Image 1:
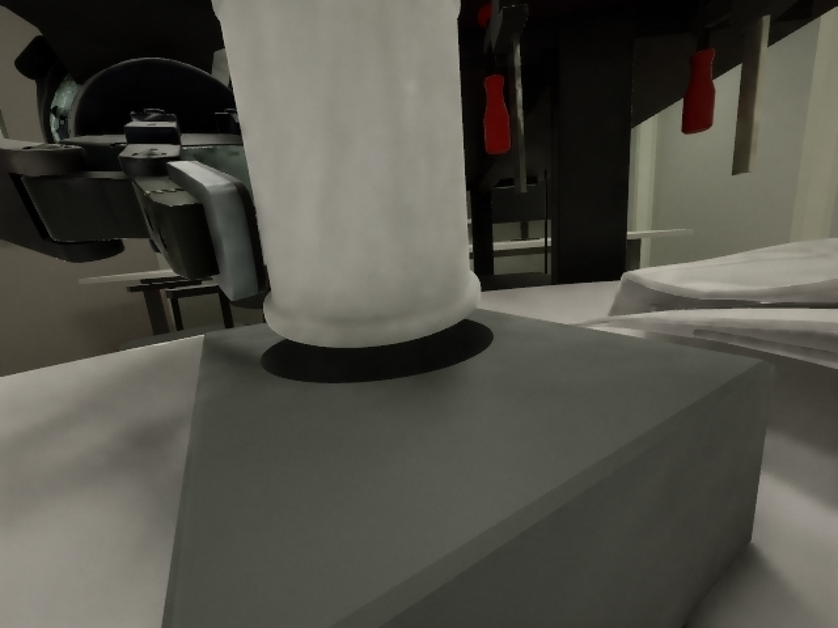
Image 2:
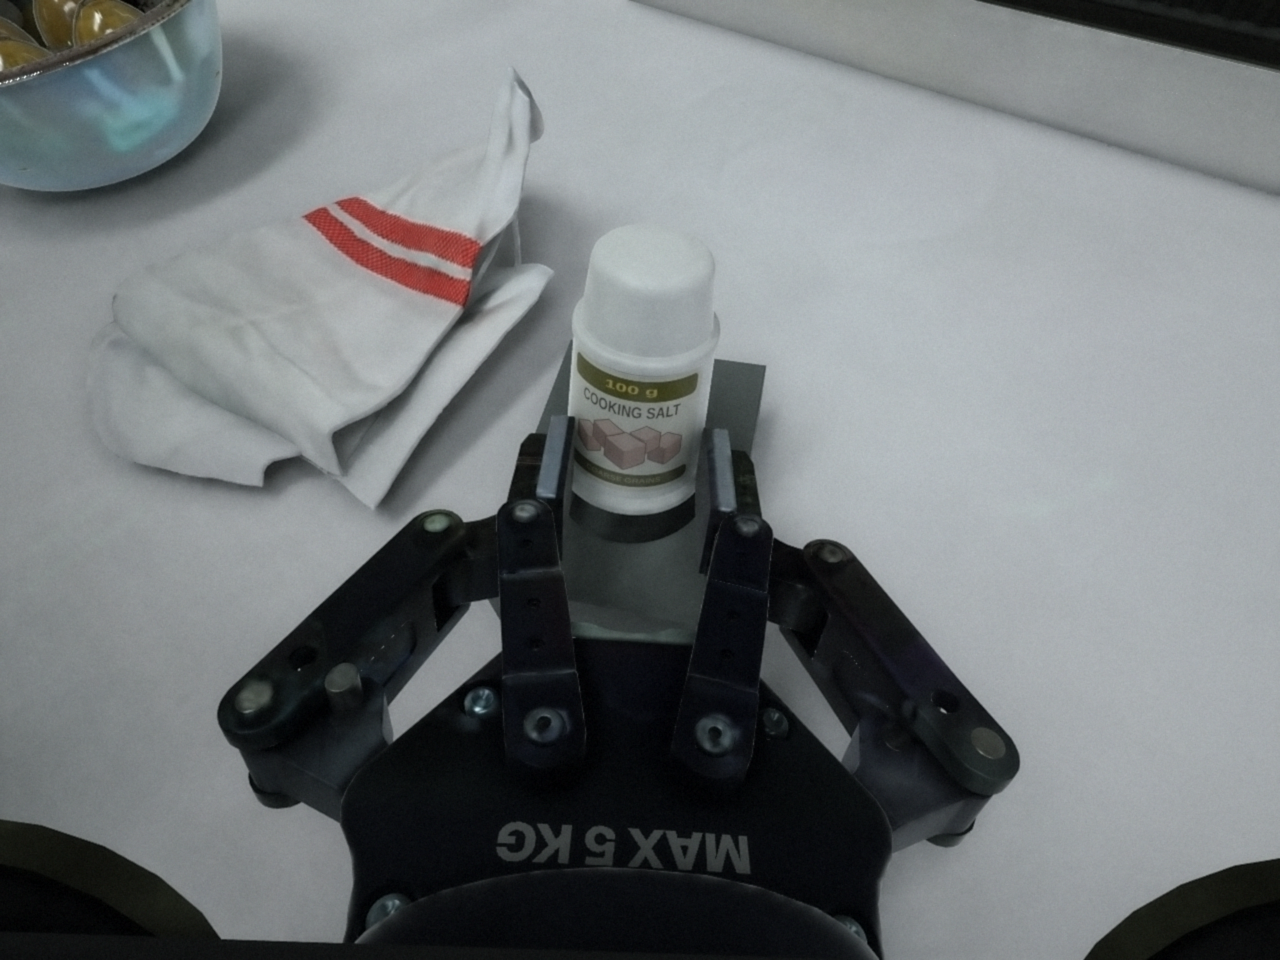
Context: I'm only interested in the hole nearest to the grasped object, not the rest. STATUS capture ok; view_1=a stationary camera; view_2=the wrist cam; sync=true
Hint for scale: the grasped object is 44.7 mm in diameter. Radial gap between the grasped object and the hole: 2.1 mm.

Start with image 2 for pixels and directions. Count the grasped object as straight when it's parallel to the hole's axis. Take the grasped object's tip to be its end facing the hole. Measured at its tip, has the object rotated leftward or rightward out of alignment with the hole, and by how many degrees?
Leftward, 9°

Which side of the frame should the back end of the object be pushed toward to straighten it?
Left

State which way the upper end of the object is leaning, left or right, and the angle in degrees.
Right, 9 degrees

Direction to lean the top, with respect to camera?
Toward the camera.
